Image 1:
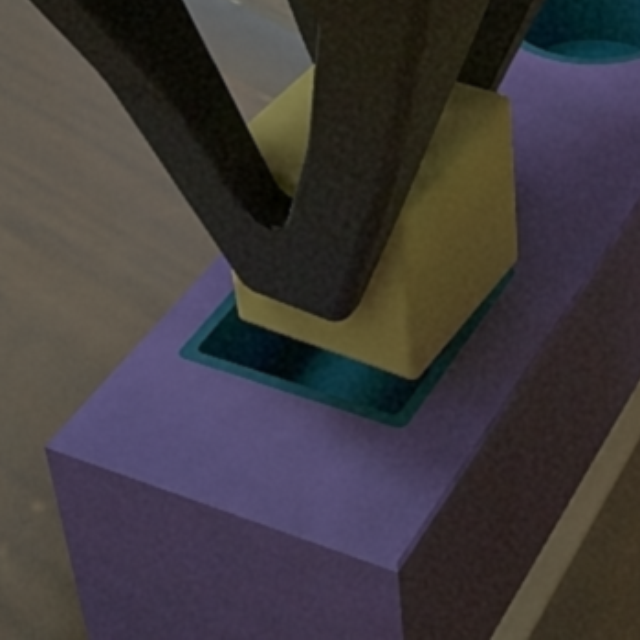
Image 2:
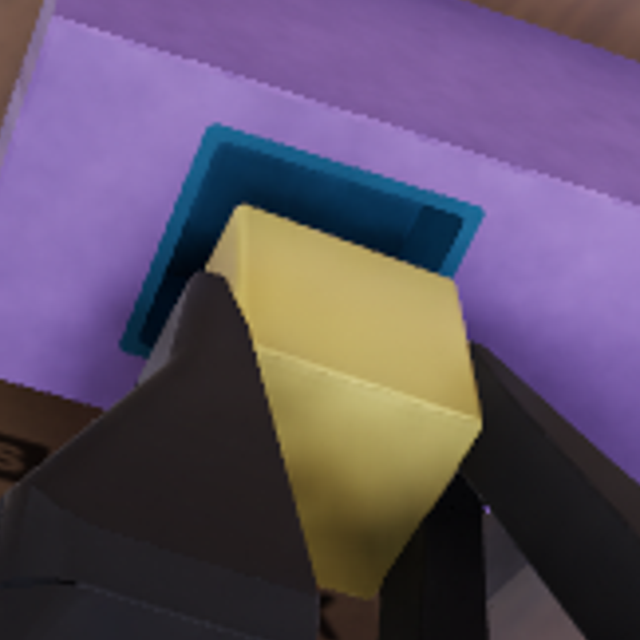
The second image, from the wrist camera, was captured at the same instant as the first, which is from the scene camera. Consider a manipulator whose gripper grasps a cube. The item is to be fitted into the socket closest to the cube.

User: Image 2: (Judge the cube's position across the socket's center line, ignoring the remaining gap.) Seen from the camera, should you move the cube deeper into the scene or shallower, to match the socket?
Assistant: Shallower
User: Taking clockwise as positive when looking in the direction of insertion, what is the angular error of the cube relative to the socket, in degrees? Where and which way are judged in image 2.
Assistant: 4°
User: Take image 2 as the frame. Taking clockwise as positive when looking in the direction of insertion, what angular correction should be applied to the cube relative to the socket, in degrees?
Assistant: -4°
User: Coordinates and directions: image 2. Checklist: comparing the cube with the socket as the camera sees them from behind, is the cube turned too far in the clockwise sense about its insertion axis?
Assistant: Yes
